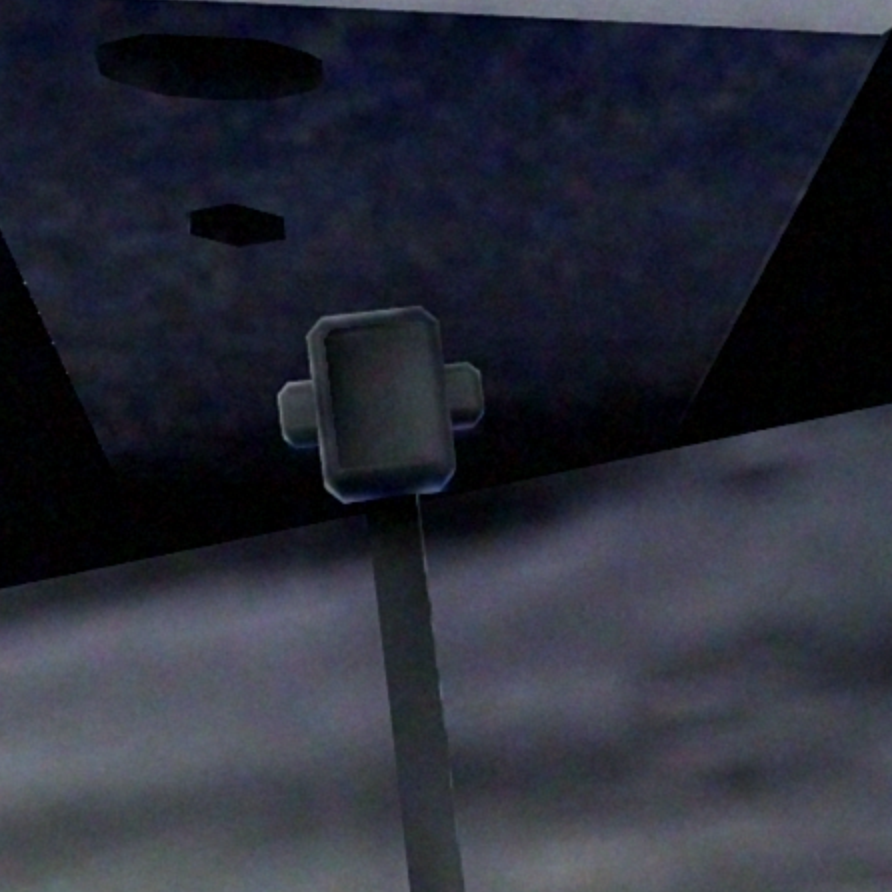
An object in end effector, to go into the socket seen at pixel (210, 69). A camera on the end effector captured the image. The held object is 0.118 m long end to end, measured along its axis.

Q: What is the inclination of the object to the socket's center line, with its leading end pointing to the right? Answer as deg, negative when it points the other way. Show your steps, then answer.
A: Leading end at [371, 316]
20 mm back along its center line: [397, 686]
If it were straight, that would be at [354, 682]
The difference has a component of 45.4 px to the right
At about 19.09 px/mm, that's 45.4 / 19.09 = 2.4 mm
Its rear end leans asin(2.4 / 20) = 7° that way, so its leading end points to the left
=> -7
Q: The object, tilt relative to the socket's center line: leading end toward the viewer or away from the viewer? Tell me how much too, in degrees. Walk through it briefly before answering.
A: If it were straight, the object would be seen about 70° from end-on
It's seen about 77° from end-on
Its rear end leans 77 - 70 = 7° away from the viewer, so its leading end points toward the viewer
=> 7° toward
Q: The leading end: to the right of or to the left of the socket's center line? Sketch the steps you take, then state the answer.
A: Leading end at [371, 316], socket at [210, 69]
Gap along the axis ≈ 14.3 mm
Pushed straight in, it lands at [383, 75]
Its miss has a component of 173.0 px to the right
Scale that way ≈ 17.96 px/mm
Offset = 173.0 / 17.96 = 9.6 mm
=> right
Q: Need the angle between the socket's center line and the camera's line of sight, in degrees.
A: 63
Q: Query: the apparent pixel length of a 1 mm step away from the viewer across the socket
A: 8.3
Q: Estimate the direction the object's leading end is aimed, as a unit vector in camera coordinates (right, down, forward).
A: [-0.07, -0.99, 0.11]
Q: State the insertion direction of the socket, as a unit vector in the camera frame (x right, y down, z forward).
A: [0.04, -0.97, 0.24]
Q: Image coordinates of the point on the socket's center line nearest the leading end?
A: [193, 310]
